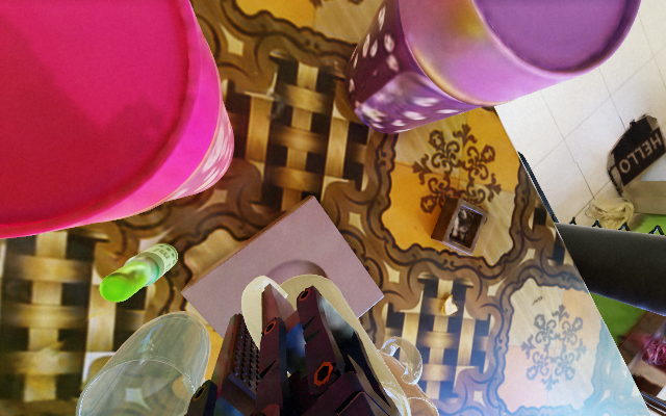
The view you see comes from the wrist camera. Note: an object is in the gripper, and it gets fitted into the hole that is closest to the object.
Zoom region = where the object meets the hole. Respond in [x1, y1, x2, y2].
[190, 210, 370, 390]
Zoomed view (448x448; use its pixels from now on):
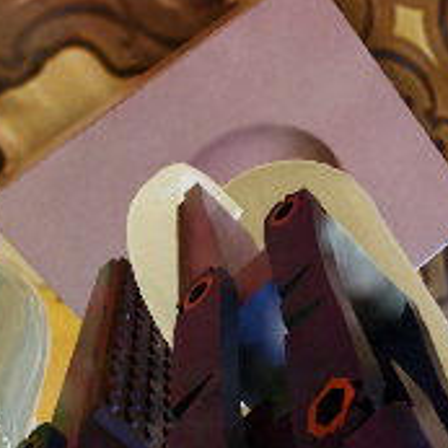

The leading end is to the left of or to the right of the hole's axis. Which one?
right

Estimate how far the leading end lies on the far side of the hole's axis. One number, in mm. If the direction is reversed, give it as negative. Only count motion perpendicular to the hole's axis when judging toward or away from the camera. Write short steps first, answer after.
Leading end at (286, 258), hole at (261, 215)
Gap along the axis ≈ 33.5 mm
Pushed straight in, it lands at (274, 222)
Its miss has a component of 11.8 px further from the camera
Scale that way ≈ 2.2 px/mm
Offset = 11.8 / 2.2 = 5.4 mm
Answer: 5.4

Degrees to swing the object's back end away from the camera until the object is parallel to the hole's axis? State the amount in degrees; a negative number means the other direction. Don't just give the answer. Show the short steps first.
Leading end at (286, 258)
10 mm back along its center line: (290, 272)
If it were straight, that would be at (290, 271)
The difference has a component of 1.0 px further from the camera
At about 2.54 px/mm, that's 1.0 / 2.54 = 0.4 mm
Its back end leans asin(0.4 / 10) = 2° that way, so its leading end points nearer to the camera
Answer: -2

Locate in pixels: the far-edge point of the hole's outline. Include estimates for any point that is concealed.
(287, 299)

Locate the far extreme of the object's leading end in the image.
(313, 346)

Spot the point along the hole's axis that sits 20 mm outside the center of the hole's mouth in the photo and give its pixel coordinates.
(267, 235)

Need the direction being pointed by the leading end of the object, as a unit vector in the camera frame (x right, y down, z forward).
[-0.27, -0.11, 0.96]

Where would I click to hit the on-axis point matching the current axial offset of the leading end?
(271, 250)
